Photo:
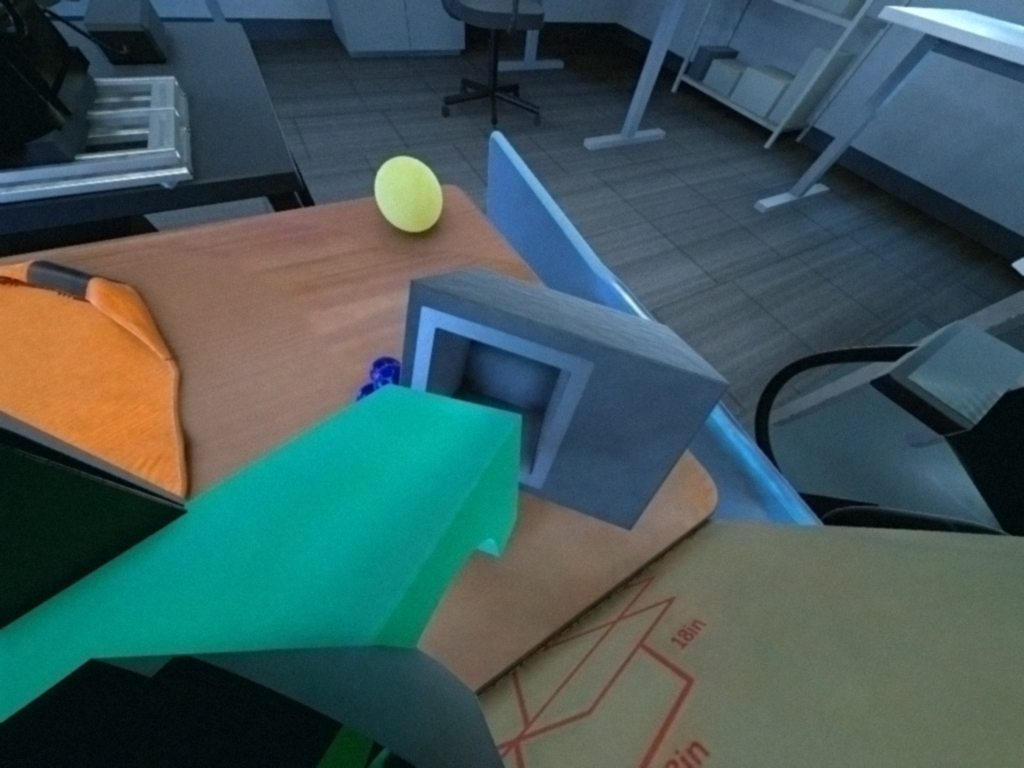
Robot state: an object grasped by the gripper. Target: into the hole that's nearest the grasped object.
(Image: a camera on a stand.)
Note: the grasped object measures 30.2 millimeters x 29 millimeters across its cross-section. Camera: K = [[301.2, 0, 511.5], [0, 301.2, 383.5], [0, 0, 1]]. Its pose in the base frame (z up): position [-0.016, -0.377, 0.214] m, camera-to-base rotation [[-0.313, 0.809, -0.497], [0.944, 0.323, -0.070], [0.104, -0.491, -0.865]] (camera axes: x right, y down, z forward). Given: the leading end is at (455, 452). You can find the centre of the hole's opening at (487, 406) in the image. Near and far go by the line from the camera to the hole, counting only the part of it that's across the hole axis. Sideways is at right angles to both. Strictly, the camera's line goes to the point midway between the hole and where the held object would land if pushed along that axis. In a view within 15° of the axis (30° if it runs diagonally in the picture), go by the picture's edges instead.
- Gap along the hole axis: 19.0 mm
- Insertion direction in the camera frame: [0.20, -0.41, 0.89]
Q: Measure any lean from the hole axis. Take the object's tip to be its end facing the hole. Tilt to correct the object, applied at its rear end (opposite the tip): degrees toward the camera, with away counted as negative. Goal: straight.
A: 6°
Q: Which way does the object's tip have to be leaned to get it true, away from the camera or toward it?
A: Away
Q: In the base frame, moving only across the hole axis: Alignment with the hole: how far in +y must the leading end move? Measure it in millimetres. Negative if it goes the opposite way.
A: 1.4
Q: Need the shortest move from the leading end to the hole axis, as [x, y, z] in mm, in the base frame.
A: [-1.1, 1.4, 1.6]
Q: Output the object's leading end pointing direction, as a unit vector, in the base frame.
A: [-0.87, 0.15, -0.48]
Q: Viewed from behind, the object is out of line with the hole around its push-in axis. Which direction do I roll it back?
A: Clockwise
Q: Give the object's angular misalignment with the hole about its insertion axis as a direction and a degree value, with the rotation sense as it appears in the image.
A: anticlockwise 13 deg
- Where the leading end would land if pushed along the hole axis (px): (480, 410)
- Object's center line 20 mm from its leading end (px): (392, 526)
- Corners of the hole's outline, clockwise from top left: (435, 326), (572, 372), (531, 475), (418, 434)
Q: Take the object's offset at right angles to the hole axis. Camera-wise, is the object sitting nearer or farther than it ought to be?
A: farther
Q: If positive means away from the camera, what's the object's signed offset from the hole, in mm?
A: +2.2 mm
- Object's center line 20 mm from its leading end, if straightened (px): (409, 527)
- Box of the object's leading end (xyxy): [389, 381, 522, 519]
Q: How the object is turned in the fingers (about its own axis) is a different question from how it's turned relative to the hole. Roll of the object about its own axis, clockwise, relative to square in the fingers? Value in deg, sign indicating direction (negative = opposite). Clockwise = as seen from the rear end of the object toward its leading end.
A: -8
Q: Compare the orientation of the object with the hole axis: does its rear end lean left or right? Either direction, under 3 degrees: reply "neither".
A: Left
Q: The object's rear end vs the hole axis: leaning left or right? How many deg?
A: 7 degrees left
